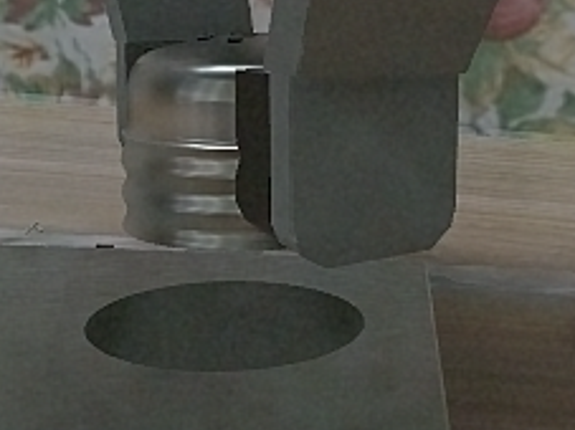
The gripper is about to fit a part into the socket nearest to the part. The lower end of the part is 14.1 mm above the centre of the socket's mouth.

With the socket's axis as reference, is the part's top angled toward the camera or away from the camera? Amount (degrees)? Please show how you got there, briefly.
If it were straight, the part would be seen about 77° from end-on
It's seen about 76° from end-on
Its top leans 77 - 76 = 1° toward the camera, so its lower end points away from the camera
So: 1° toward
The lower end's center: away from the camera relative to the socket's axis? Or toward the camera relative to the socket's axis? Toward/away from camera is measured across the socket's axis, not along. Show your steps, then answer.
Lower end at (265, 214), socket at (230, 319)
Gap along the axis ≈ 14.1 mm
Pushed straight in, it lands at (259, 325)
Its miss has a component of 5.8 px toward the camera
Scale that way ≈ 2.69 px/mm
Offset = 5.8 / 2.69 = 2.2 mm
So: Toward
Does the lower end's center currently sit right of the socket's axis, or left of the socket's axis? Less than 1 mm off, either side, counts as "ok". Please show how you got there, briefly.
Lower end at (265, 214), socket at (230, 319)
Gap along the axis ≈ 14.1 mm
Pushed straight in, it lands at (259, 325)
Its miss has a component of 29.5 px right
Scale that way ≈ 8.27 px/mm
Offset = 29.5 / 8.27 = 3.6 mm
So: Right
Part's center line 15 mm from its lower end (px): (264, 93)
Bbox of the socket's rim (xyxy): [84, 281, 364, 371]
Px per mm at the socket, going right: 8.3
